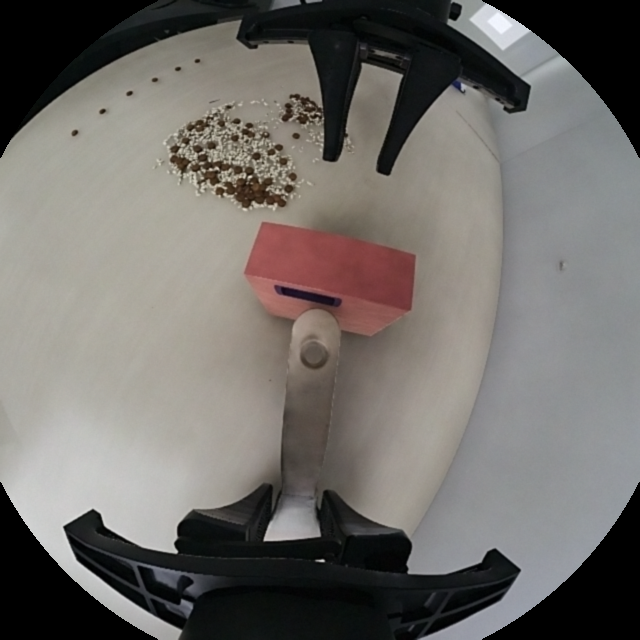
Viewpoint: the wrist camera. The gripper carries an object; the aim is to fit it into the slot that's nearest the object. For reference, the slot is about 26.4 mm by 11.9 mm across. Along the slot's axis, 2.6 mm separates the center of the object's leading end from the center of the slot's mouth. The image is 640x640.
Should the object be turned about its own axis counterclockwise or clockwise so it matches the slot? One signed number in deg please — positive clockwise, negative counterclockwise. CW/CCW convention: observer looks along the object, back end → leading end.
-1
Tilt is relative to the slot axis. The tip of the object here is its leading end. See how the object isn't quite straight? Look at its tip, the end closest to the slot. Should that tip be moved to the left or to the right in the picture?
Right
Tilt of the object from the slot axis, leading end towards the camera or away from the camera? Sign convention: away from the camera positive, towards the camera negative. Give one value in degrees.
-5
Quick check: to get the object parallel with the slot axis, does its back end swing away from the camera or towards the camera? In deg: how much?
towards, 5°
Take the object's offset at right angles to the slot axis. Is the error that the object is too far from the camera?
Yes
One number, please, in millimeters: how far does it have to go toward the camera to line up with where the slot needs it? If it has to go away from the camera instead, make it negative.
+7.7 mm
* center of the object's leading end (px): (319, 308)
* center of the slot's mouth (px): (307, 296)
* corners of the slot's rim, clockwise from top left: (279, 286), (335, 298), (333, 305), (282, 294)
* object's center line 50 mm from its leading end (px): (308, 406)
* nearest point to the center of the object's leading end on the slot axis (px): (306, 301)
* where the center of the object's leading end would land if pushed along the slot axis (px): (320, 303)
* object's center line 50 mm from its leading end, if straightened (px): (297, 406)
